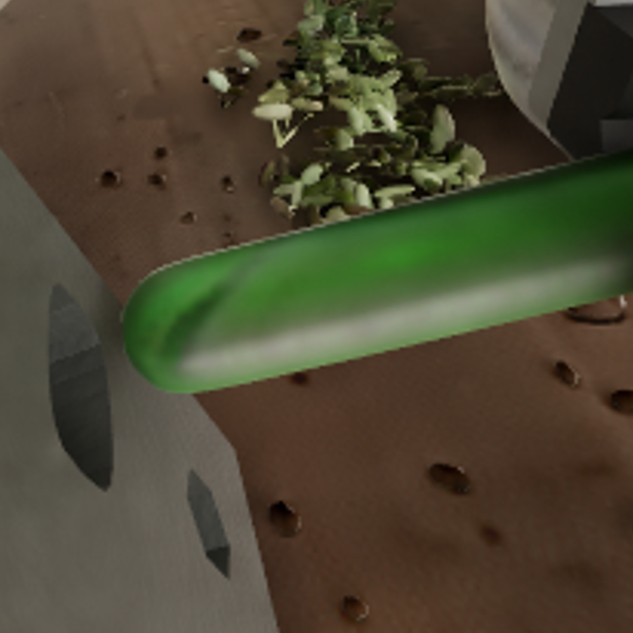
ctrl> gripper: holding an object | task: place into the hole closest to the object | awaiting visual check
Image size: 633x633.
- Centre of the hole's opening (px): (80, 379)
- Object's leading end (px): (126, 338)
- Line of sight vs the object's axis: 77°
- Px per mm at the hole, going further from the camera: 3.6
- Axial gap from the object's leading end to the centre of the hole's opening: 3.2 mm
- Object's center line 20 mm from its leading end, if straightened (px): (300, 270)
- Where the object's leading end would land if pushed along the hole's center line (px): (101, 348)
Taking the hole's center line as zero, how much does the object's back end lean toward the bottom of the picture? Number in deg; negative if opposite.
8
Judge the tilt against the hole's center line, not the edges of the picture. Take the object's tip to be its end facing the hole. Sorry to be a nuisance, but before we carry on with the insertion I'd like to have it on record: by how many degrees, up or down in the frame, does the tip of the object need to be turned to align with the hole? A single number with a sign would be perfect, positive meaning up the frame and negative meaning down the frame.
-8°
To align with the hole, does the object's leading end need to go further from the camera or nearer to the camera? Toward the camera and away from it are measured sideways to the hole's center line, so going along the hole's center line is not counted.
Nearer
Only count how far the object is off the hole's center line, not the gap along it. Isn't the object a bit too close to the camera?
No
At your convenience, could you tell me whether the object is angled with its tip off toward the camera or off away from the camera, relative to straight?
Toward
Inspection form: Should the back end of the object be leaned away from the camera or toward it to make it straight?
The back end should be leaned 3° toward the camera.
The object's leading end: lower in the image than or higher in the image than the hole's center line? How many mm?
Higher, 2.2 mm
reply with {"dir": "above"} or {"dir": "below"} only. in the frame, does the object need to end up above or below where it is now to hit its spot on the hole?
{"dir": "below"}
